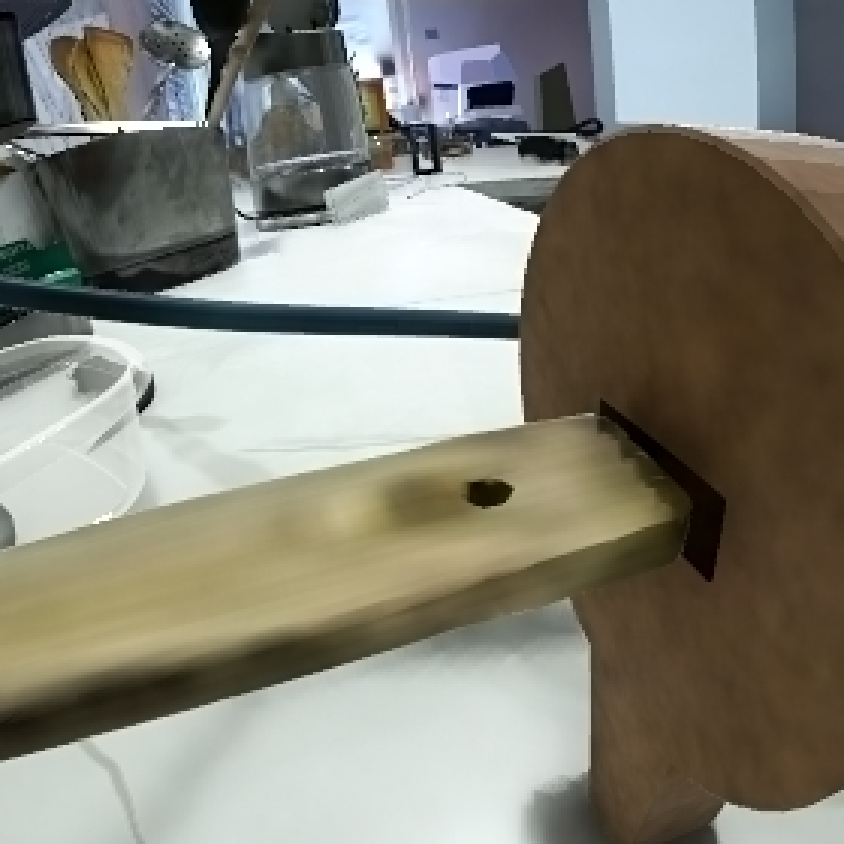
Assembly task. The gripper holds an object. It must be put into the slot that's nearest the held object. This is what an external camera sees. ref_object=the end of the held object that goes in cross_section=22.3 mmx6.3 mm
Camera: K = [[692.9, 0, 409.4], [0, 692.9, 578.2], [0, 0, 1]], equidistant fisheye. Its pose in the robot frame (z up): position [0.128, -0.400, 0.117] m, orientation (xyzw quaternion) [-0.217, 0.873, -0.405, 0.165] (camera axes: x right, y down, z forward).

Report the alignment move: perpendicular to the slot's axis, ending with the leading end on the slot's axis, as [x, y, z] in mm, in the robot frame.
[1.7, -1.6, -2.3]
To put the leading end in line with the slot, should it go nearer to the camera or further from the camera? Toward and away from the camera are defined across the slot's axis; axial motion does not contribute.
further
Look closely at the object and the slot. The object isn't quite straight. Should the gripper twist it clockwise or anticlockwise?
anticlockwise
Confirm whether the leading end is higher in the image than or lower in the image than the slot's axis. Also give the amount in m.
higher, 0.0005 m
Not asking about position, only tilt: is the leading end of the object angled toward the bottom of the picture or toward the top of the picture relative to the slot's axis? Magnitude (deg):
down, 1 degree
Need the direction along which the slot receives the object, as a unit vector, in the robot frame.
[-0.69, -0.73, 0.00]
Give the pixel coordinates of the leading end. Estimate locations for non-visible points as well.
[649, 478]
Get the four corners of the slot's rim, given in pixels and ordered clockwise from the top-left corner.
[598, 396], [727, 499], [712, 585], [596, 470]
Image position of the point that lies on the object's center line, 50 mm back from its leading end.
[191, 582]
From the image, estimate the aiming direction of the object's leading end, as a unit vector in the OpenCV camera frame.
[0.96, -0.23, 0.13]
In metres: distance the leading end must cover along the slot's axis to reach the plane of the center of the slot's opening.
0.0021 m
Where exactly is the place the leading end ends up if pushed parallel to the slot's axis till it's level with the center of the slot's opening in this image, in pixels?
[665, 474]
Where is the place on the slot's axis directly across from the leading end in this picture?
[637, 486]
